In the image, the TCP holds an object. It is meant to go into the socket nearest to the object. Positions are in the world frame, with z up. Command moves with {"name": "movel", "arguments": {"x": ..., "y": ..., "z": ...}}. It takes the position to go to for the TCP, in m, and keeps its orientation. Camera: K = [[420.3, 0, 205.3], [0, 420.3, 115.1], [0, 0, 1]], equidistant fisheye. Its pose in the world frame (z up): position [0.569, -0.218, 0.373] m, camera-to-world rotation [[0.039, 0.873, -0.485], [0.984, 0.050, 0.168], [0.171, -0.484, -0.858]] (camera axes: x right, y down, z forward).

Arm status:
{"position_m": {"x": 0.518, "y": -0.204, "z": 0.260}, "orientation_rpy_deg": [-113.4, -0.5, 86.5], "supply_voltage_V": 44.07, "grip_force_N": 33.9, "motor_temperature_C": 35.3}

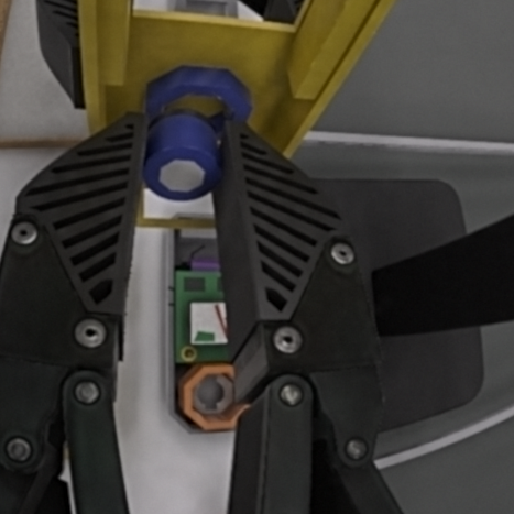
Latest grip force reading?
33.9 N
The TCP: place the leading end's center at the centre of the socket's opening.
{"name": "movel", "arguments": {"x": 0.508, "y": -0.198, "z": 0.252}}
